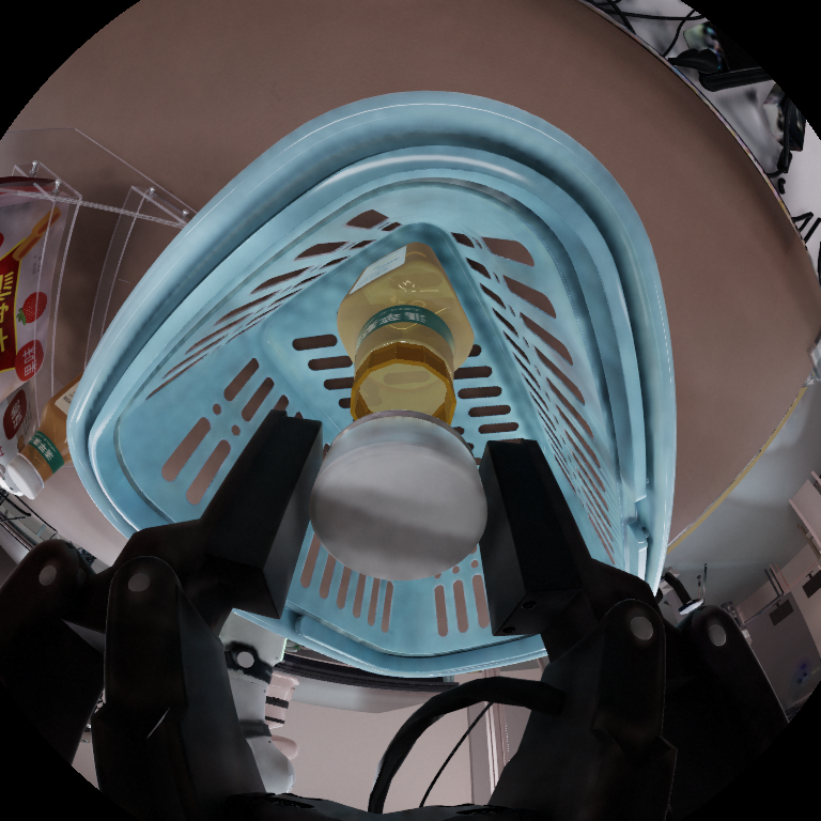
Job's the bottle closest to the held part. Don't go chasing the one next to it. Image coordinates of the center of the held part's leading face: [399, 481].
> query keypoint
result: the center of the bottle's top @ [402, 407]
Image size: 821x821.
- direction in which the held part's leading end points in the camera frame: [0.00, -0.37, 0.93]
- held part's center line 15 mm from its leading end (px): [397, 520]
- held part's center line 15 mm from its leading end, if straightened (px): [397, 529]
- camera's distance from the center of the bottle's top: 10.4 cm
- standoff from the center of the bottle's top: 27 mm
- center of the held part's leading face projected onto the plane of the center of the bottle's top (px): [402, 418]
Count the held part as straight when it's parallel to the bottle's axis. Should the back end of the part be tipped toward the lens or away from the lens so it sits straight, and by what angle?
Away from the lens, 12°
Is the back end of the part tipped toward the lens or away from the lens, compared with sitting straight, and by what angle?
Toward the lens, 12°
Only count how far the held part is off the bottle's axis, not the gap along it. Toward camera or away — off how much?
4 mm away from the camera.
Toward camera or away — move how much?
4 mm toward the camera.
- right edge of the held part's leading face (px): [476, 483]
